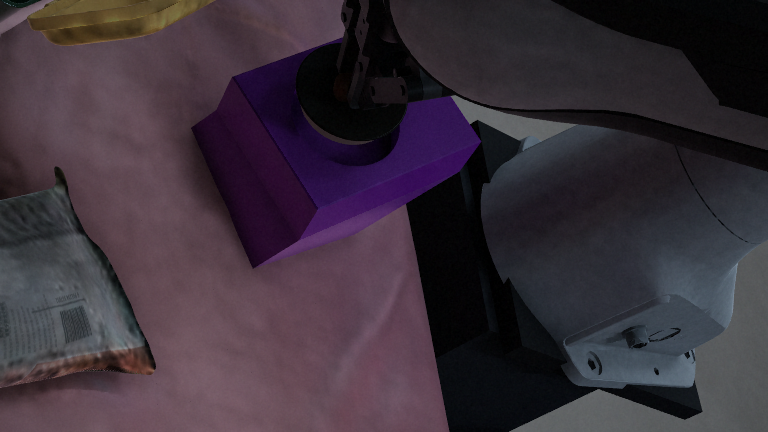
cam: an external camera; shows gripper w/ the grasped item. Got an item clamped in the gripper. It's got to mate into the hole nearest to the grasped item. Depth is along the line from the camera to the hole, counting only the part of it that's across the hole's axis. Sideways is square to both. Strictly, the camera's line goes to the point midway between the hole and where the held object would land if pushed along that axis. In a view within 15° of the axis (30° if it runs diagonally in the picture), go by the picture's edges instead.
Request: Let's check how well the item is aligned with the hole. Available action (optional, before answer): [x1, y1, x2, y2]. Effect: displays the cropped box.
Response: [210, 10, 440, 240]
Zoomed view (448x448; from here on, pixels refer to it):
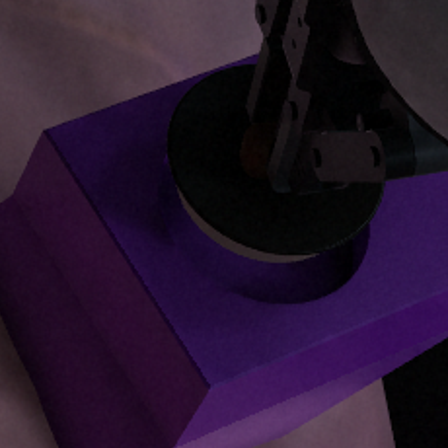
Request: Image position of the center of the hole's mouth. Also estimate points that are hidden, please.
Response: (265, 207)
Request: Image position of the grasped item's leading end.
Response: (264, 184)
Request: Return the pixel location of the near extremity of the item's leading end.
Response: (225, 250)
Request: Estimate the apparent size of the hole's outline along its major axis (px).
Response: 223
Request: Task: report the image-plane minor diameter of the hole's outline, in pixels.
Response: 175
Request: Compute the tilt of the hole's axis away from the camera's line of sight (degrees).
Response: 38
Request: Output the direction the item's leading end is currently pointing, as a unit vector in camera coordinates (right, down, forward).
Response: [-0.27, 0.48, 0.84]
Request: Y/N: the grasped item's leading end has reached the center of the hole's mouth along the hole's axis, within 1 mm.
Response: no
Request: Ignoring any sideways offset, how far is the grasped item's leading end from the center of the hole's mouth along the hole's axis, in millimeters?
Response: 12.5 mm
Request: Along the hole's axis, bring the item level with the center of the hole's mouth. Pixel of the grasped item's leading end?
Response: (250, 208)
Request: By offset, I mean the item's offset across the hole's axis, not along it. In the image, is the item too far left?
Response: Yes
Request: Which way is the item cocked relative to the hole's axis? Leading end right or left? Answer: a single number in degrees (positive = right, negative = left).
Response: 3
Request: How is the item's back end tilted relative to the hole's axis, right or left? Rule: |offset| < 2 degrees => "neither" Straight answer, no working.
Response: left
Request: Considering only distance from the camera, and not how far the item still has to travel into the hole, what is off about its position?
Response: It is too close to the camera
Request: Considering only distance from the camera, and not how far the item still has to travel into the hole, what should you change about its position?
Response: Move it farther from the camera
